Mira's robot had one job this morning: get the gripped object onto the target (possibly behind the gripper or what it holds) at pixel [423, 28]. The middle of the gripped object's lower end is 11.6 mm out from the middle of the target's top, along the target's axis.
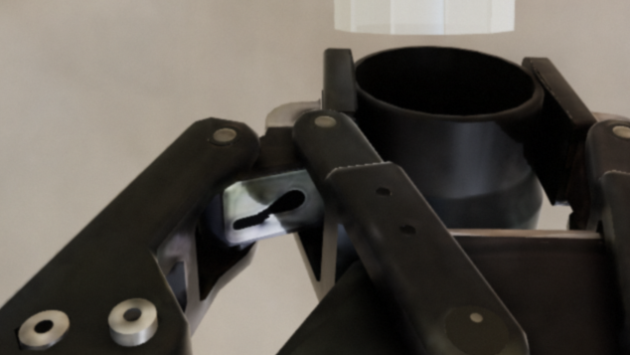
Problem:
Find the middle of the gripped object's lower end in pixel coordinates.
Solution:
[443, 76]
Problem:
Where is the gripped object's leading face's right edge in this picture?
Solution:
[543, 83]
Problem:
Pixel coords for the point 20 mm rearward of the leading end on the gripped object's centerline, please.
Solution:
[437, 150]
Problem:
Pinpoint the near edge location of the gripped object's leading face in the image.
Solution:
[442, 119]
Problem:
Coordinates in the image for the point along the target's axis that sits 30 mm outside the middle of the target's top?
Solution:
[421, 153]
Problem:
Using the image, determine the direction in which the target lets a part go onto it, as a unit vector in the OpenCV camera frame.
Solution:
[0.00, -0.99, -0.13]
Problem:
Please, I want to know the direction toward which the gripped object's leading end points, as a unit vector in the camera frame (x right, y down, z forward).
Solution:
[0.02, -0.93, -0.37]
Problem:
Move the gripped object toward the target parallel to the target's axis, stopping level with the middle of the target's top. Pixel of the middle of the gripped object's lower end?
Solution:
[444, 28]
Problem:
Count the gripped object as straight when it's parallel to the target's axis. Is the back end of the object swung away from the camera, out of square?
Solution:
Yes
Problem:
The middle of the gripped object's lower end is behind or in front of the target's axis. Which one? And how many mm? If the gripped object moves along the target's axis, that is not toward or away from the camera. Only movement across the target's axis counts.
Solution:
Unclear from this view: somewhere between 5 mm in front and 10 mm behind. I'd look again from closer, or from another side.
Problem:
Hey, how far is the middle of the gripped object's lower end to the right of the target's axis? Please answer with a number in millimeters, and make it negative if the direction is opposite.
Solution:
5
